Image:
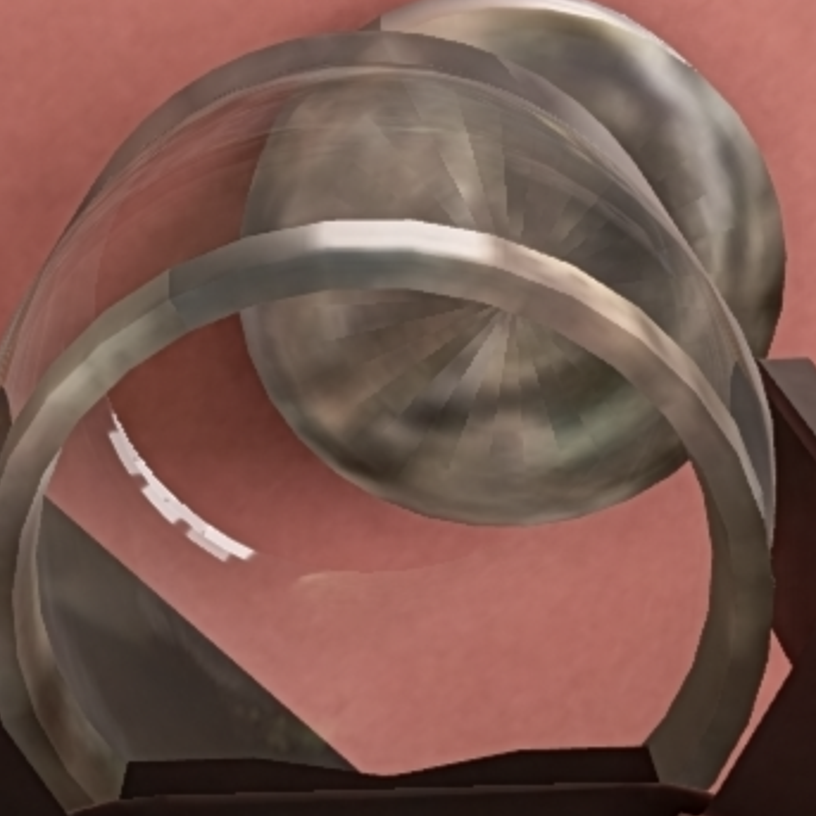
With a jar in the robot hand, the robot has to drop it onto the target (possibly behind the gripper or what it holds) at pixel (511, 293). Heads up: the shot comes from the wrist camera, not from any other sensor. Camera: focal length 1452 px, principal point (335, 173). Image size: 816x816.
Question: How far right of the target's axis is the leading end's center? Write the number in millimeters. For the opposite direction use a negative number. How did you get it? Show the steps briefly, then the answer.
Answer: Leading end at (369, 329), target at (511, 293)
Gap along the axis ≈ 2.2 mm
Pushed straight on, it lands at (369, 322)
Its miss has a component of 145.1 px left
Scale that way ≈ 8.06 px/mm
Offset = 145.1 / 8.06 = 18.0 mm
Answer: -18.0
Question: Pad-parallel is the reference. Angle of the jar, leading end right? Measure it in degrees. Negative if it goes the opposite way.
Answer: 1
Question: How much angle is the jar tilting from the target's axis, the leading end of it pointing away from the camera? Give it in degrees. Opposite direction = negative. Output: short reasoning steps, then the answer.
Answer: Leading end at (369, 329)
50 mm back along its center line: (371, 542)
If it were straight, that would be at (368, 530)
The difference has a component of 12.1 px away from the camera
At about 10.03 px/mm, that's 12.1 / 10.03 = 1.2 mm
Its rear end leans asin(1.2 / 50) = 1° that way, so its leading end points towards the camera
Answer: -1
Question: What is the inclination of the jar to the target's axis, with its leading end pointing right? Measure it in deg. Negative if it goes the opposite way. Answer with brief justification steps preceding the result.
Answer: Leading end at (369, 329)
50 mm back along its center line: (371, 542)
If it were straight, that would be at (368, 530)
The difference has a component of 1.4 px right
At about 11.08 px/mm, that's 1.4 / 11.08 = 0.1 mm
Its rear end leans asin(0.1 / 50) = 0° that way
Answer: 0
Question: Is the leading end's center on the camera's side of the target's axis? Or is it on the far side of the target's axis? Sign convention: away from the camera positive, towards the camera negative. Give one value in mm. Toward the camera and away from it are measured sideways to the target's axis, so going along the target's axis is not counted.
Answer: 1.5
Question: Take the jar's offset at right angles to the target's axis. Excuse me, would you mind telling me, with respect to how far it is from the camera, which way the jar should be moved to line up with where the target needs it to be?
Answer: Nearer the camera
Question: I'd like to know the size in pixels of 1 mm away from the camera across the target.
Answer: 7.6
